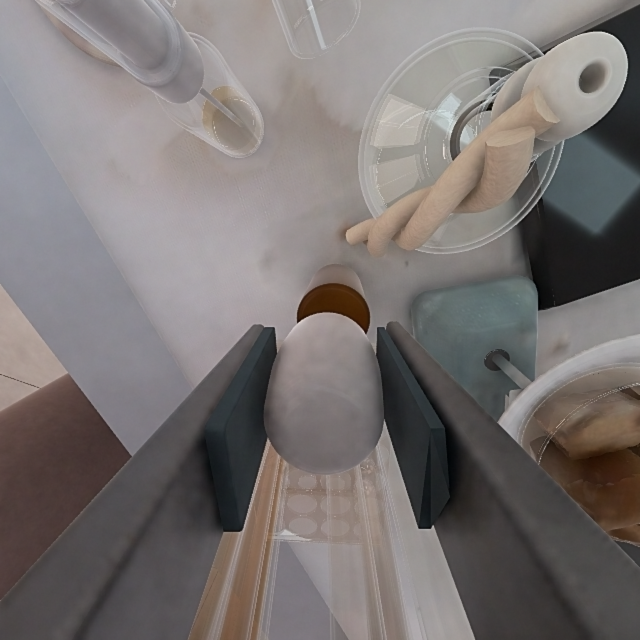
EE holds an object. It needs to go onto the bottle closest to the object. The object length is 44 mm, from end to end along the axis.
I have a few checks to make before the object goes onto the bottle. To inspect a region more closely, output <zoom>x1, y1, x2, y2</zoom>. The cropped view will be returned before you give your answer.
<zoom>130, 220, 480, 570</zoom>
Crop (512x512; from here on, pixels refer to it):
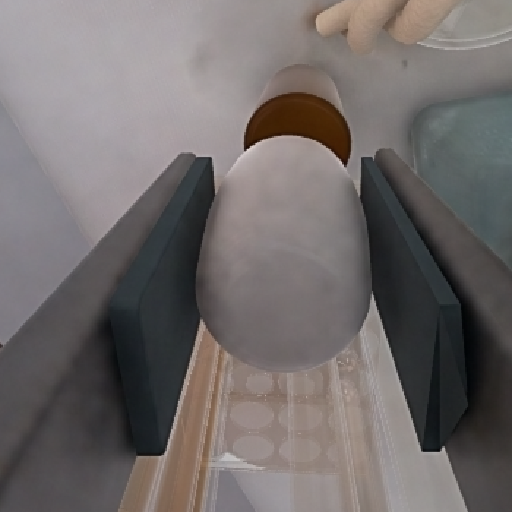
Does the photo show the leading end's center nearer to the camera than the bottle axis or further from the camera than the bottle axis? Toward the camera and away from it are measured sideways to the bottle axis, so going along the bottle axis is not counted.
further
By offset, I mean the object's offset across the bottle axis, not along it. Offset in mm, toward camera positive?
-3.0 mm
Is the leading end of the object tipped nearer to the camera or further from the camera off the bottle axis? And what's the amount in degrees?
8° further
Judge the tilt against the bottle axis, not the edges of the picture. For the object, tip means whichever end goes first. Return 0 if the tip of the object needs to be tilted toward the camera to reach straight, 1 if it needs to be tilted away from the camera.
0
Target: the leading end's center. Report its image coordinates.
[288, 197]
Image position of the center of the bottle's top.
[297, 148]
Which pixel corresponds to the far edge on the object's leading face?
[286, 256]
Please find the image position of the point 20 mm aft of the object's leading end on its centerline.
[286, 232]
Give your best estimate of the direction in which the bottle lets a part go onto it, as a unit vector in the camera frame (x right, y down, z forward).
[0.05, -0.34, 0.94]
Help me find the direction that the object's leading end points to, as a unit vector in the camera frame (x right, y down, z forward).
[0.05, -0.20, 0.98]
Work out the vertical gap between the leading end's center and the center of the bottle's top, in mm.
25.2
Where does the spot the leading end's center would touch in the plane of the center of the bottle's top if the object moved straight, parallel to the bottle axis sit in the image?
[291, 157]
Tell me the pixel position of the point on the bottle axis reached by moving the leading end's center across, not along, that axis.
[297, 186]
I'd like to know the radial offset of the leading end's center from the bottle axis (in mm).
3.5
